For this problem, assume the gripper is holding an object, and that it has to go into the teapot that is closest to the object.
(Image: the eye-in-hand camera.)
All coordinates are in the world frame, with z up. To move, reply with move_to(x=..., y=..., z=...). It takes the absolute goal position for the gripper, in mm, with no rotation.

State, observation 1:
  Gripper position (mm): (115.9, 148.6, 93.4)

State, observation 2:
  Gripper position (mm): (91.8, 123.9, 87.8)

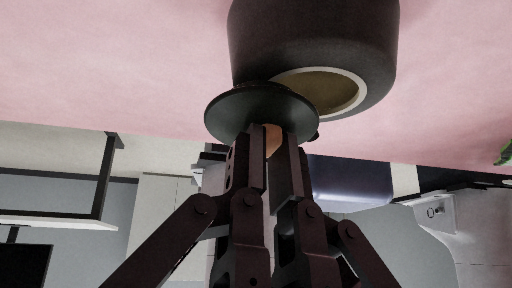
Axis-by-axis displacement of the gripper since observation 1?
(-24.1, -24.7, -5.6)

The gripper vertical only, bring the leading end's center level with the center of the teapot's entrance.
move_to(x=91.8, y=123.9, z=81.9)

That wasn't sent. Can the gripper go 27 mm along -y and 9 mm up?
move_to(x=91.8, y=96.9, z=96.8)
